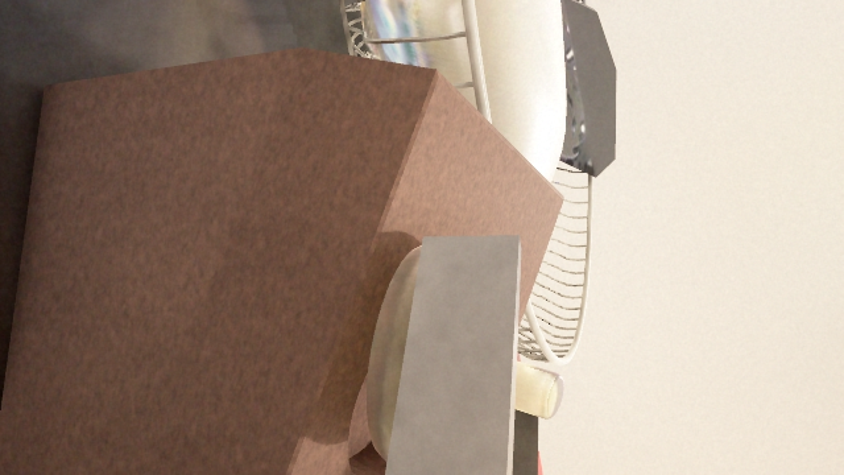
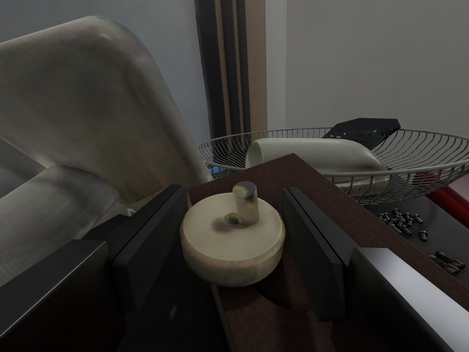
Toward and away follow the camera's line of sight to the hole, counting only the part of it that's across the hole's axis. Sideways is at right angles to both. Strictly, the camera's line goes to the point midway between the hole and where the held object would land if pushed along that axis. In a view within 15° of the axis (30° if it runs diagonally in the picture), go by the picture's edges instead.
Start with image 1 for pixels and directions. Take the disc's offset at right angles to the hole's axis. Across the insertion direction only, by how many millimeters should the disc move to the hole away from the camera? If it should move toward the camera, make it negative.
+22.7 mm

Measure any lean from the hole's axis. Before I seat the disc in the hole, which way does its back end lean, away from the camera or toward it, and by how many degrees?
Away from the camera, by 10 degrees.

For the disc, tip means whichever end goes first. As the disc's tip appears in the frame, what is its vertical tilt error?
Tip tilted down

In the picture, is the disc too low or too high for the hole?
It's too high in the picture.

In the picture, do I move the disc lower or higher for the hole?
Move it lower in the picture.

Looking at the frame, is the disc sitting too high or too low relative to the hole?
Too high
